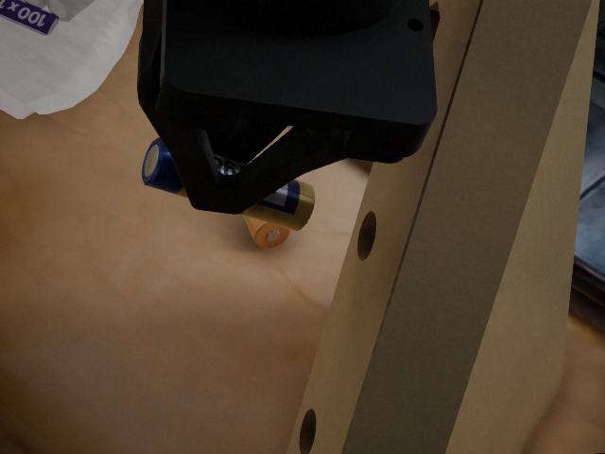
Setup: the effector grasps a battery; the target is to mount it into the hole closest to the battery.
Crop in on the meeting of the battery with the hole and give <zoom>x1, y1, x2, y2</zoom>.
<zoom>260, 160, 430, 330</zoom>
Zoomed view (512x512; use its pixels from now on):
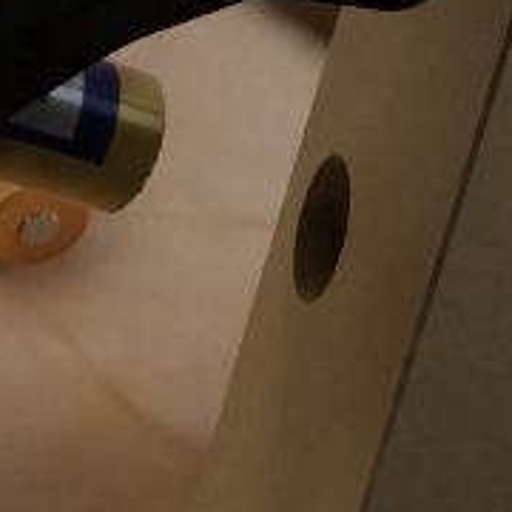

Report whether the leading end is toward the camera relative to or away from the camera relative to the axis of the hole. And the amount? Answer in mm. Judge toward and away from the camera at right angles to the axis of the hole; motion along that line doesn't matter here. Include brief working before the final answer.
Leading end at (139, 146), hole at (321, 228)
Gap along the axis ≈ 19.9 mm
Pushed straight in, it lands at (327, 184)
Its miss has a component of 3.1 px away from the camera
Scale that way ≈ 3.24 px/mm
Offset = 3.1 / 3.24 = 1.0 mm
Final answer: Away, 1.0 mm

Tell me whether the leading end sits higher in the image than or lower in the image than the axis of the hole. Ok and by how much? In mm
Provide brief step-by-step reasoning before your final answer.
Leading end at (139, 146), hole at (321, 228)
Gap along the axis ≈ 19.9 mm
Pushed straight in, it lands at (327, 184)
Its miss has a component of 44.4 px up in the image
Scale that way ≈ 10.08 px/mm
Offset = 44.4 / 10.08 = 4.4 mm
Final answer: Higher, 4.4 mm

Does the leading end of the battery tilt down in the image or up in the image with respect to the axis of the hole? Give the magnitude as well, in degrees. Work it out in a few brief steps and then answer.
Leading end at (139, 146)
10 mm back along its center line: (49, 118)
If it were straight, that would be at (43, 126)
The difference has a component of 9.0 px up in the image
At about 10.25 px/mm, that's 9.0 / 10.25 = 0.9 mm
Its rear end leans asin(0.9 / 10) = 5° that way, so its leading end points down in the image
Final answer: Down, 5°

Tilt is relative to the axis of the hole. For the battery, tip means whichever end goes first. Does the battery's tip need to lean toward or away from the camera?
It needs to lean toward the camera.

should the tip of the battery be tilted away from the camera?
no

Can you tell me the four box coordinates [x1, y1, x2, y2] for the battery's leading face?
[103, 75, 174, 216]

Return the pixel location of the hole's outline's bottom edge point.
(306, 303)

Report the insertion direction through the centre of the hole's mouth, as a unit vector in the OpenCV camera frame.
[0.94, 0.19, 0.29]

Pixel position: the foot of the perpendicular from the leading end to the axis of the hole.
(132, 190)
